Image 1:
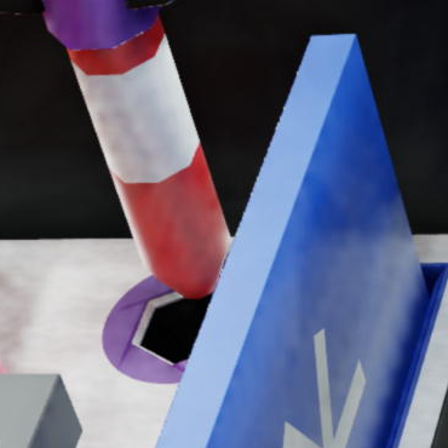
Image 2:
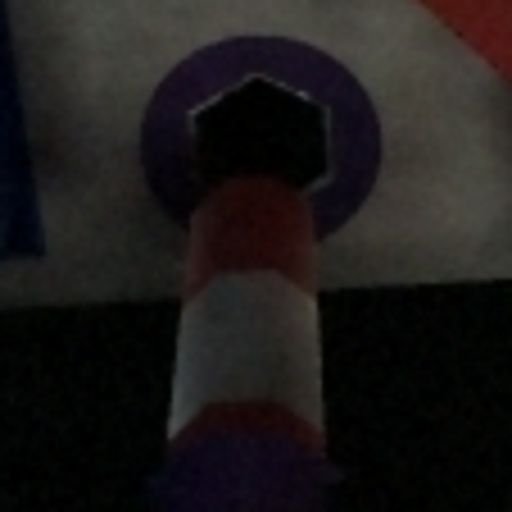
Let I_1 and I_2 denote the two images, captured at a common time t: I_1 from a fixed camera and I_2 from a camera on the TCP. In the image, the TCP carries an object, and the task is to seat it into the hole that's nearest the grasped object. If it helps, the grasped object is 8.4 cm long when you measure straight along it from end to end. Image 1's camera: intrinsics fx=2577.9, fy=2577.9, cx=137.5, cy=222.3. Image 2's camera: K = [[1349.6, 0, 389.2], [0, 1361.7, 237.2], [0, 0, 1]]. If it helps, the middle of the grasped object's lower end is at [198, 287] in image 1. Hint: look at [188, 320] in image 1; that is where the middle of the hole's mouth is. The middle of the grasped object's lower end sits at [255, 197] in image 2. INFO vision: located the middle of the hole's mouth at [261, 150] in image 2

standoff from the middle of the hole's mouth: 3 mm
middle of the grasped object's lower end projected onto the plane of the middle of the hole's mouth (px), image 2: [255, 187]
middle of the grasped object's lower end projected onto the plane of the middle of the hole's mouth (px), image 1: [202, 298]
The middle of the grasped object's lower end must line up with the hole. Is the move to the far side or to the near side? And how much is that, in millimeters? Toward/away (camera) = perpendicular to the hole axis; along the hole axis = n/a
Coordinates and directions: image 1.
4 mm to the near side
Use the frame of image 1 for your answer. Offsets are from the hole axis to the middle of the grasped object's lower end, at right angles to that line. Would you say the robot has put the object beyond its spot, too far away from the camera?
Yes
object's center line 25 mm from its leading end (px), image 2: [252, 296]
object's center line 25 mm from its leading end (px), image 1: [164, 184]
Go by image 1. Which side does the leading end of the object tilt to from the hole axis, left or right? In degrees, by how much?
1° left
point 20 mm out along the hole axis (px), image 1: [159, 239]
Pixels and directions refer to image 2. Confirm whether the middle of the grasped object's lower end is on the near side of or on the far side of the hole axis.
far side
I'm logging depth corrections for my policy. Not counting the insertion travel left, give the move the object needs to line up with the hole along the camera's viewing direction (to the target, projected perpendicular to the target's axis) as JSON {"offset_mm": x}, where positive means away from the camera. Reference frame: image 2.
{"offset_mm": -6}
